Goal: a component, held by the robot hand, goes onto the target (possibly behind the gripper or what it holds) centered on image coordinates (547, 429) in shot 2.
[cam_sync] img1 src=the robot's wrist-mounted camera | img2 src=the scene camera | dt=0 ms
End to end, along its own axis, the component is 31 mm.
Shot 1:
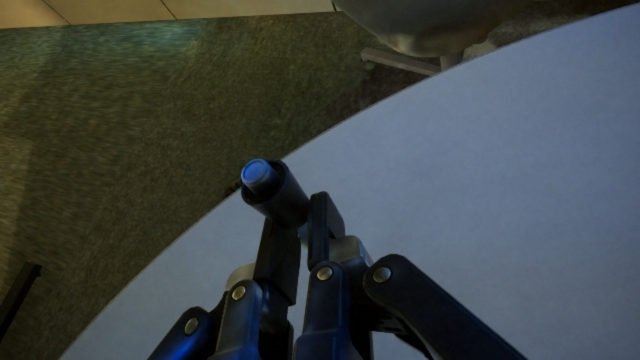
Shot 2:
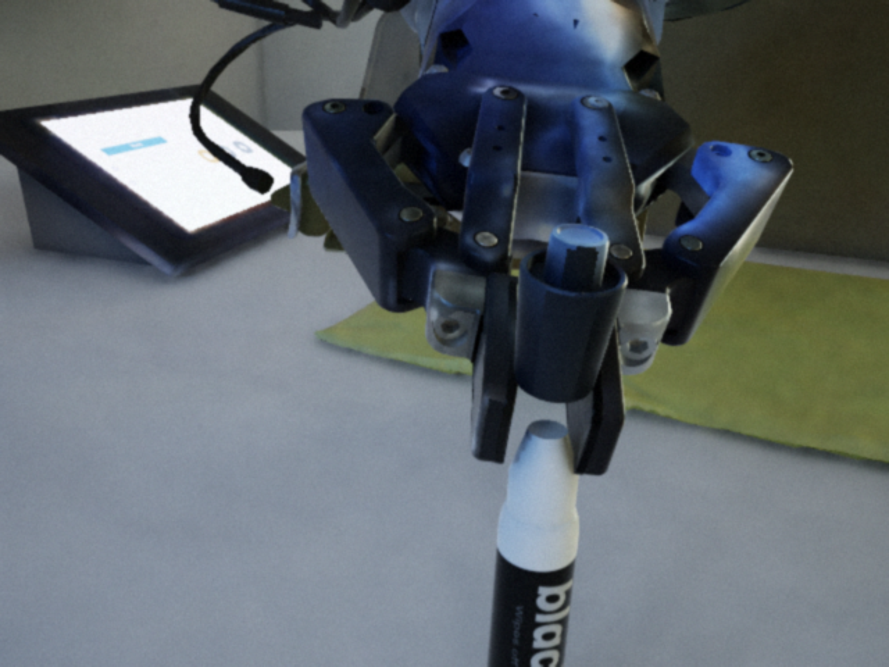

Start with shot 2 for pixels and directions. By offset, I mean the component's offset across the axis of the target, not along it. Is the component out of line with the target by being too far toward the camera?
Yes
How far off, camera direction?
3 mm too close to the camera.
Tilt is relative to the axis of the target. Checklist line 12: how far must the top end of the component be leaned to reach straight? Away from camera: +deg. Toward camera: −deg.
8°
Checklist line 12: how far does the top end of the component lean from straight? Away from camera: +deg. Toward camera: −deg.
-8°
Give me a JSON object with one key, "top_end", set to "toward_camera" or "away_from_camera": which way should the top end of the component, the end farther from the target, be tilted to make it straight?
{"top_end": "away_from_camera"}
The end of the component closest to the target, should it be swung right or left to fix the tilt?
It should be swung right.
